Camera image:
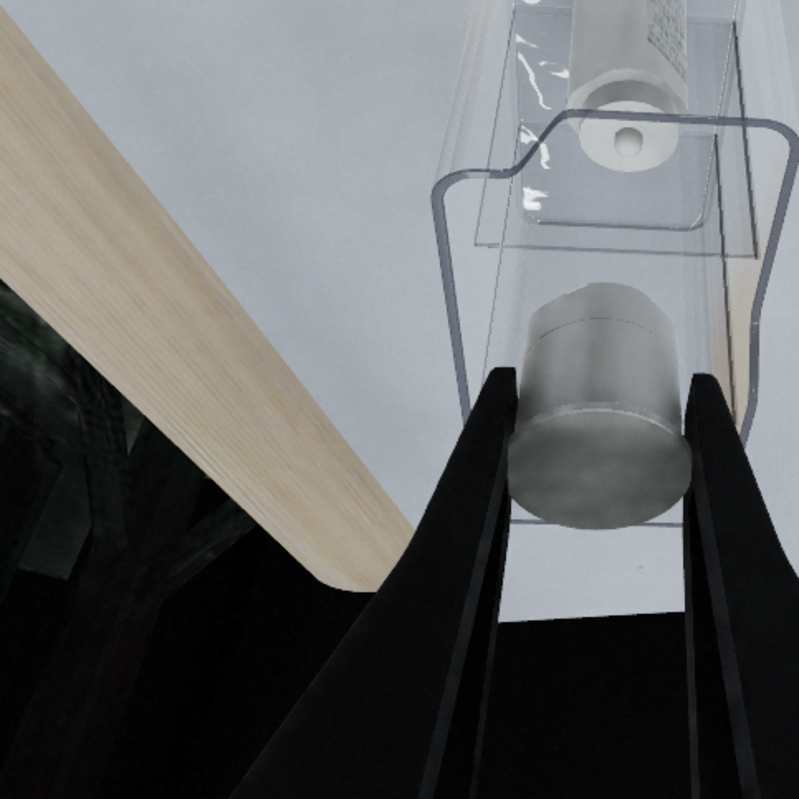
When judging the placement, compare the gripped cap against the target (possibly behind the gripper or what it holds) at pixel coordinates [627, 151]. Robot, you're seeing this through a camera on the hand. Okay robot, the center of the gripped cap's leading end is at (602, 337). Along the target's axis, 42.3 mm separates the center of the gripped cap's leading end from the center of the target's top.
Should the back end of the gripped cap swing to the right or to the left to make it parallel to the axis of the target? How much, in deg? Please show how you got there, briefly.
Leading end at (602, 337)
20 mm back along its center line: (598, 438)
If it were straight, that would be at (596, 452)
The difference has a component of 1.5 px to the right
At about 6.9 px/mm, that's 1.5 / 6.9 = 0.2 mm
Its back end leans asin(0.2 / 20) = 1° that way, so its leading end points to the left
Answer: Left, 1 degree
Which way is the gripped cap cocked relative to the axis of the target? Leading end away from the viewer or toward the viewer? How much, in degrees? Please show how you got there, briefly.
Leading end at (602, 337)
20 mm back along its center line: (598, 438)
If it were straight, that would be at (596, 452)
The difference has a component of 12.0 px toward the viewer
At about 3.34 px/mm, that's 12.0 / 3.34 = 3.6 mm
Its back end leans asin(3.6 / 20) = 10° that way, so its leading end points away from the viewer
Answer: Away, 10 degrees
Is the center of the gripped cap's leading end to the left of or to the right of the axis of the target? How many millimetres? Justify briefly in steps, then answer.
Leading end at (602, 337), target at (627, 151)
Gap along the axis ≈ 42.3 mm
Pushed straight on, it lands at (611, 150)
Its miss has a component of 16.9 px to the left
Scale that way ≈ 5.27 px/mm
Offset = 16.9 / 5.27 = 3.2 mm
Answer: Left, 3.2 mm
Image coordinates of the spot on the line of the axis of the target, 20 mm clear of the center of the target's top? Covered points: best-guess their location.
(625, 232)
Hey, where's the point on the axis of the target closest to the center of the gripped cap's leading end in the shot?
(622, 338)
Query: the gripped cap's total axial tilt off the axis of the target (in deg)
10 degrees
